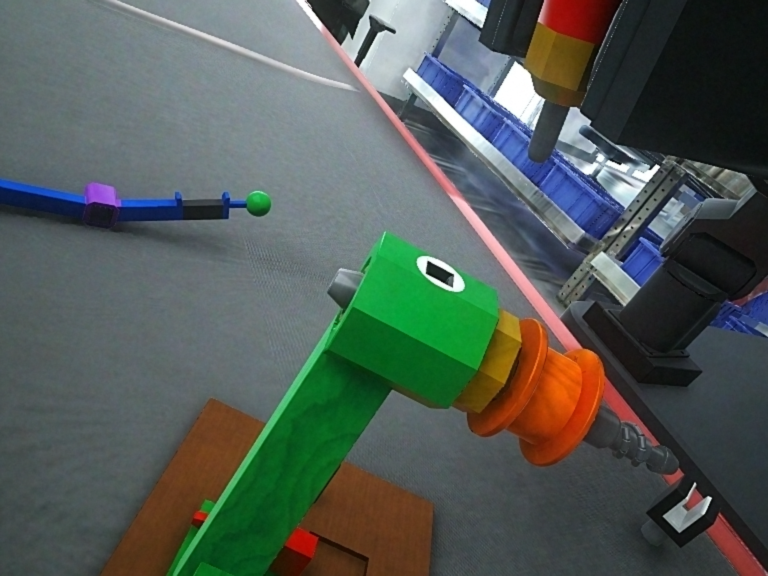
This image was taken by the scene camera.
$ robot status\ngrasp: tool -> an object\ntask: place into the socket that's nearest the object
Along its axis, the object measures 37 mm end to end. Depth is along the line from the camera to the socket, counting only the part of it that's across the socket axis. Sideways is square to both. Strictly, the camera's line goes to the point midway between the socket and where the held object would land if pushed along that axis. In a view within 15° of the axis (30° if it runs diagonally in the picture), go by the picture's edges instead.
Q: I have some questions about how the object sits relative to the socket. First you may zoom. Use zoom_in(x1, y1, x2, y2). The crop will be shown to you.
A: zoom_in(360, 0, 760, 400)
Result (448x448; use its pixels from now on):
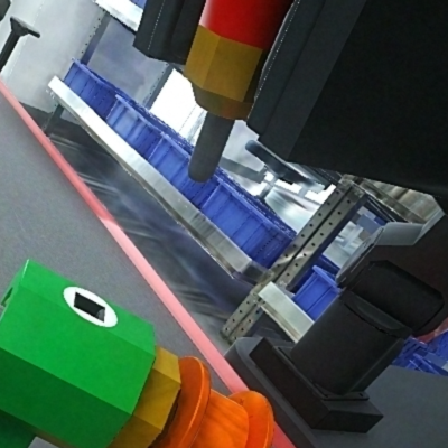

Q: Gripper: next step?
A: Tilt the object's top 13 degrees to the right and 11 degrees further from the camera, pivoting on its bottom. Move the object 4 mm to the left and 1 mm further from the camera. Then guide it straight in.
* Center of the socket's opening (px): (90, 306)
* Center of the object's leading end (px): (197, 179)
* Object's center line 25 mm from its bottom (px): (251, 35)
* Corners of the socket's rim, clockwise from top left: (77, 292), (104, 306), (103, 321), (75, 306)
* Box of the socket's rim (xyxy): [75, 292, 104, 321]
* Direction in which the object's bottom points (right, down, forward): [-0.18, 0.78, 0.61]
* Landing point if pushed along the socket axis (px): (103, 318)
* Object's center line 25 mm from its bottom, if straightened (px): (286, 47)
